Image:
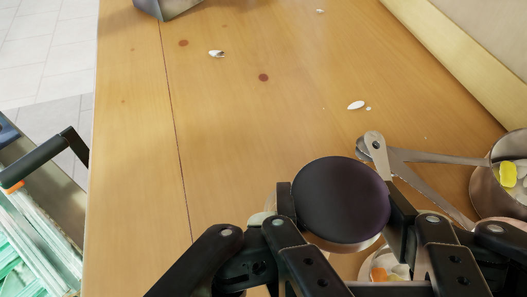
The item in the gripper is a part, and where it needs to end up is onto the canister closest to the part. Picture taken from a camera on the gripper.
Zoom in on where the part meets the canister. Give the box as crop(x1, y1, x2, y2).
crop(240, 77, 460, 297)
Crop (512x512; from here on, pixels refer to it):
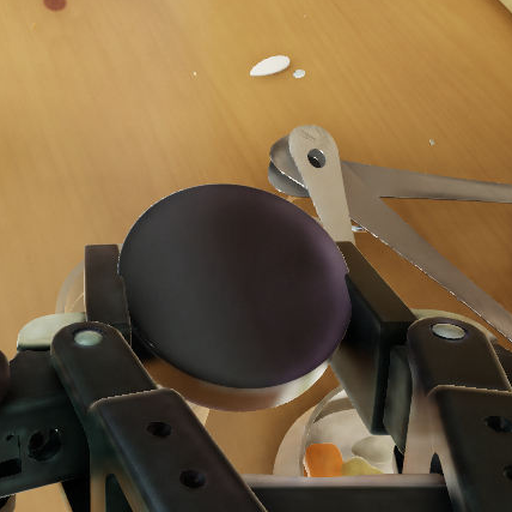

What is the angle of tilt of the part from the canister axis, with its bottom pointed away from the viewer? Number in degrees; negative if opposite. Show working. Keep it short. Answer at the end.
If it were straight, the part would be seen about 30° from end-on
It's seen about 29° from end-on
Its top leans 30 - 29 = 1° toward the viewer, so its bottom points away from the viewer
So: 1

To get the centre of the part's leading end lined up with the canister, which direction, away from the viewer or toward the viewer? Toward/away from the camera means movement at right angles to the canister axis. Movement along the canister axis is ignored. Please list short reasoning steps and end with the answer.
Bottom at [225, 305], canister at [139, 313]
Gap along the axis ≈ 18.3 mm
Pushed straight on, it lands at [214, 345]
Its miss has a component of 15.8 px toward the viewer
Scale that way ≈ 4.04 px/mm
Offset = 15.8 / 4.04 = 3.9 mm
So: Away

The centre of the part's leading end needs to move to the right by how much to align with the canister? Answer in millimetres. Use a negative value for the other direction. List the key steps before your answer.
Bottom at [225, 305], canister at [139, 313]
Gap along the axis ≈ 18.3 mm
Pushed straight on, it lands at [214, 345]
Its miss has a component of 78.8 px to the right
Scale that way ≈ 4.56 px/mm
Offset = 78.8 / 4.56 = 17.3 mm
So: -17.3

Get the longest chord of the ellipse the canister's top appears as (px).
171 px

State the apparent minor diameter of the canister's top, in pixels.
150 px

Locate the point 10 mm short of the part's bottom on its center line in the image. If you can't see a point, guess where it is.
[232, 280]

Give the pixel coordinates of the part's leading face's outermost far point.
[237, 216]

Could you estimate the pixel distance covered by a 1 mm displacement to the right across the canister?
4.4

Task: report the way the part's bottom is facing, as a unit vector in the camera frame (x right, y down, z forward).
[0.04, 0.61, 0.79]

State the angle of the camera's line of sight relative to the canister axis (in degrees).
28°

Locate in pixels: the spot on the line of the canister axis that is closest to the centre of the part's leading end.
[143, 271]
